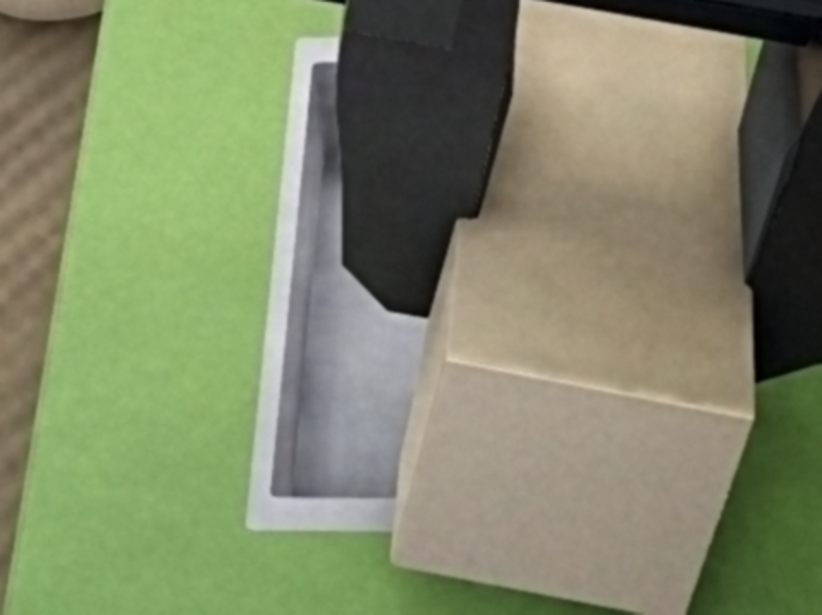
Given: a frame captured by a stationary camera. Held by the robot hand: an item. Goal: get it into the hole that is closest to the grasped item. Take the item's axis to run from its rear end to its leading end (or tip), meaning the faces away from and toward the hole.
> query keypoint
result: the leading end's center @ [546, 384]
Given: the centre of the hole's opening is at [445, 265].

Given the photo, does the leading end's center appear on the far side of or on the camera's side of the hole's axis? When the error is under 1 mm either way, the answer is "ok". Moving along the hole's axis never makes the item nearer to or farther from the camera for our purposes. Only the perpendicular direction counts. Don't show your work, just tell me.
Camera's side
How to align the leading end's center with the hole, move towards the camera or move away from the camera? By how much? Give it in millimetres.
27 mm away
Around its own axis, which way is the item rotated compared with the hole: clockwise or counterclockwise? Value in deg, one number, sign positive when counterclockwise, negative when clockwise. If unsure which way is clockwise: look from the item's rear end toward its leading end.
-2
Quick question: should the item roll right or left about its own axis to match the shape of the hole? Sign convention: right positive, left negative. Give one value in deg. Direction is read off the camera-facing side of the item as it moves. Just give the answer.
2
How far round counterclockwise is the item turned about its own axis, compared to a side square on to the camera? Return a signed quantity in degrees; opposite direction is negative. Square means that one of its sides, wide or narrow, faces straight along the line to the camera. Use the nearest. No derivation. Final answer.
9
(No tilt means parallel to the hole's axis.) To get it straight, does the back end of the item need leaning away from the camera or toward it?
Toward the camera
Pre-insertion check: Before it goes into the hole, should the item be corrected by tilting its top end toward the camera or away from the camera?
Its top end should be tilted 6° toward the camera.
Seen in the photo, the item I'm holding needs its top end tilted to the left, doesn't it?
Yes
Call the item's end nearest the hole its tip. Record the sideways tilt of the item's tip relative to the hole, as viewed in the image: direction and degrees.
Left, 14°
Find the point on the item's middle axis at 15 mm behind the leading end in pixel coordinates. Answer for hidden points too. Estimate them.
[577, 278]
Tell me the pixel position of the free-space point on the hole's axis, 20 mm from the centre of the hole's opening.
[436, 140]
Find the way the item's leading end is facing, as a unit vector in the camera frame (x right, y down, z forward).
[-0.14, 0.78, 0.61]
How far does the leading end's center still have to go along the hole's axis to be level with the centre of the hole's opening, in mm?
10 mm
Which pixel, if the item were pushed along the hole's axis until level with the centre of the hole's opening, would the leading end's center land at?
[549, 444]
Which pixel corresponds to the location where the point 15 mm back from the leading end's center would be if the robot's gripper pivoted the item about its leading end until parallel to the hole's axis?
[542, 287]
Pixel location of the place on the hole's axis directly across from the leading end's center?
[440, 205]
